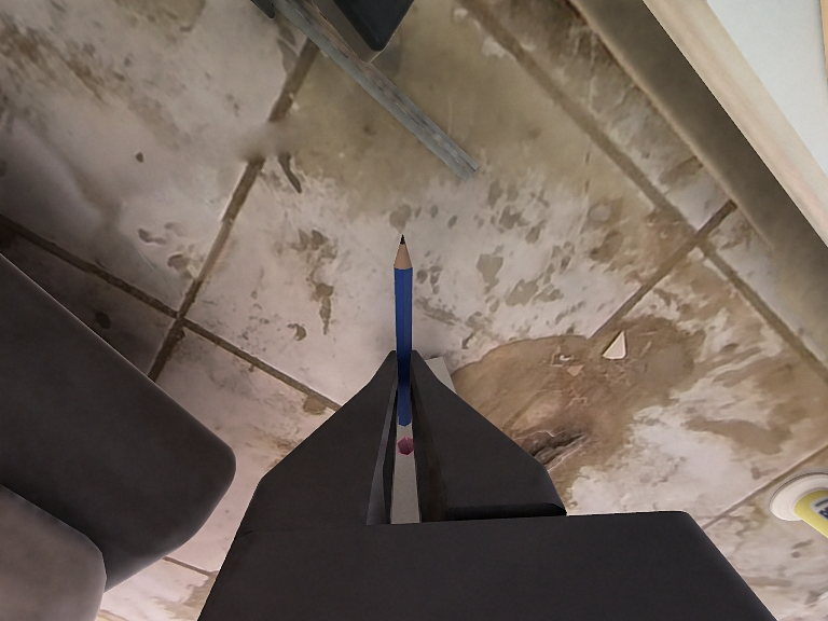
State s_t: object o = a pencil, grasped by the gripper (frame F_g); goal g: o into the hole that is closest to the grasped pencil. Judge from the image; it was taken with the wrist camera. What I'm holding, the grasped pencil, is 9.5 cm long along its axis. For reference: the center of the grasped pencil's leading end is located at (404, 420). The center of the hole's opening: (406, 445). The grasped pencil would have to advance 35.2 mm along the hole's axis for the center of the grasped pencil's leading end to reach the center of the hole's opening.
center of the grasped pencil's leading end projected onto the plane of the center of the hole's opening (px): (414, 456)
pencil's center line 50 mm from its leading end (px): (403, 342)
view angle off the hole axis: 31 degrees
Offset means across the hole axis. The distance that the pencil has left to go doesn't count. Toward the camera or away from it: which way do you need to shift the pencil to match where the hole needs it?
Away
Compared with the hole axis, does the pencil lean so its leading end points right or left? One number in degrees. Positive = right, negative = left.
-10
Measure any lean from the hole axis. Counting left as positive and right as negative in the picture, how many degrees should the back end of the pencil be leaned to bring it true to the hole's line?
10°
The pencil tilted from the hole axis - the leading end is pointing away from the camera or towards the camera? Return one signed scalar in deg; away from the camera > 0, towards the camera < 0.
0
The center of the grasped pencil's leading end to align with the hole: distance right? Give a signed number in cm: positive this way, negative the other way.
-0.29
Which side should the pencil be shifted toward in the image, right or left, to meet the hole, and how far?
Left, 2.9 mm
